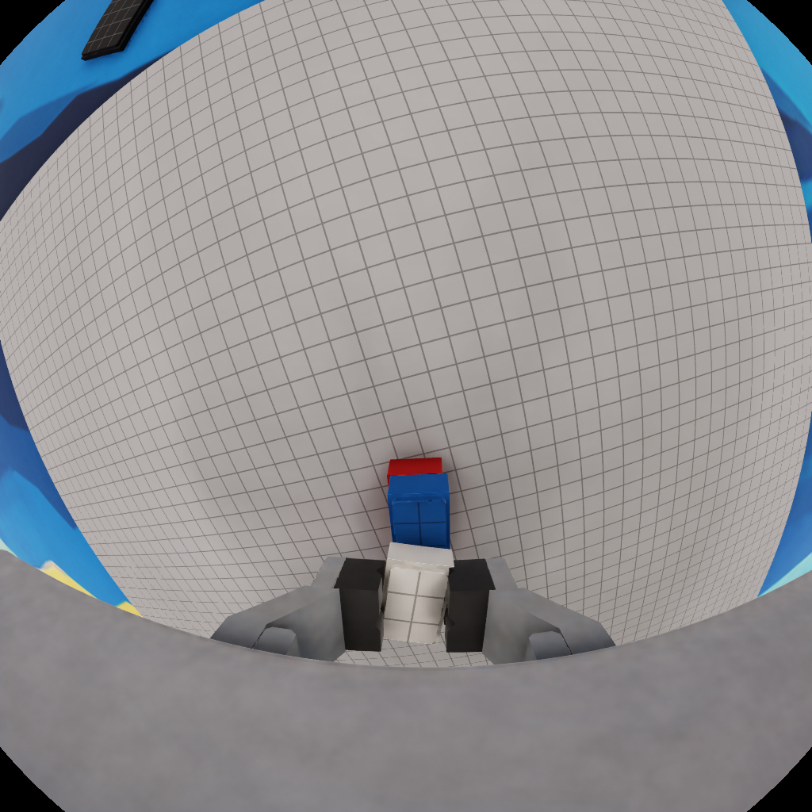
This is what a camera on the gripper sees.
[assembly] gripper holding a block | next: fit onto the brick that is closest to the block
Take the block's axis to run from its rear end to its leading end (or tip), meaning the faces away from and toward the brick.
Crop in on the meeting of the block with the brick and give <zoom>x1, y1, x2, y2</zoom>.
<zoom>290, 460, 530, 700</zoom>
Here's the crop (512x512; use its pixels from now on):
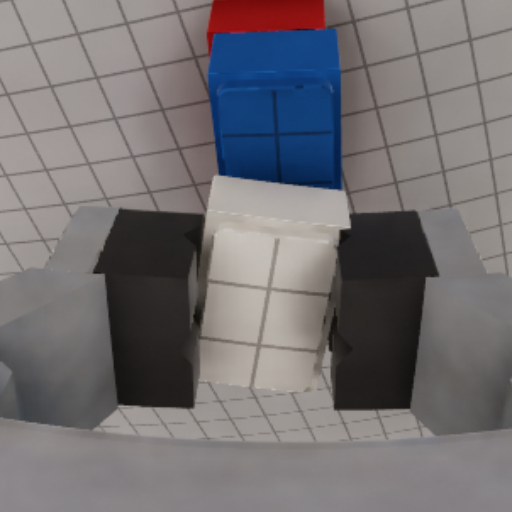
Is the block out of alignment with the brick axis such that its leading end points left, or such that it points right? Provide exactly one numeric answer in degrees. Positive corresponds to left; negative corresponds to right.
0.3
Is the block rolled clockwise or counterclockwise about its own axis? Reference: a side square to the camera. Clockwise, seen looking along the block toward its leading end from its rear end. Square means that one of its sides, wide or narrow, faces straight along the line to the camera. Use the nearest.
clockwise
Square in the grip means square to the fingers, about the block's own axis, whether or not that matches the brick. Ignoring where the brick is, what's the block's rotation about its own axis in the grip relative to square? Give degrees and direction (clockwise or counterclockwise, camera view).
7.5° clockwise
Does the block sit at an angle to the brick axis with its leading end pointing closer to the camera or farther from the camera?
farther
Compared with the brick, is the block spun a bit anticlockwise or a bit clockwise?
clockwise
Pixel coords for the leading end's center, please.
(266, 266)
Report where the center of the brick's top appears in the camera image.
(282, 229)
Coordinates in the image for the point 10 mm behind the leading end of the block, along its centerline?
(264, 310)
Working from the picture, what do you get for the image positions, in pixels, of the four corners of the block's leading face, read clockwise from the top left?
(213, 174), (346, 190), (314, 347), (192, 332)
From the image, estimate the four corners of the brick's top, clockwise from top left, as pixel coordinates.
(213, 89), (334, 85), (336, 332), (242, 334)
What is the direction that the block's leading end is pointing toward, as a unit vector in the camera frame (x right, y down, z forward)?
[0.04, -0.05, 1.00]
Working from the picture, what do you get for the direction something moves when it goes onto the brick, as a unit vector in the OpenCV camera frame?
[0.05, -0.33, 0.94]
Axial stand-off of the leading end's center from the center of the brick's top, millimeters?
7 mm
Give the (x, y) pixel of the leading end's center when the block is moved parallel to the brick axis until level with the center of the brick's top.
(268, 226)
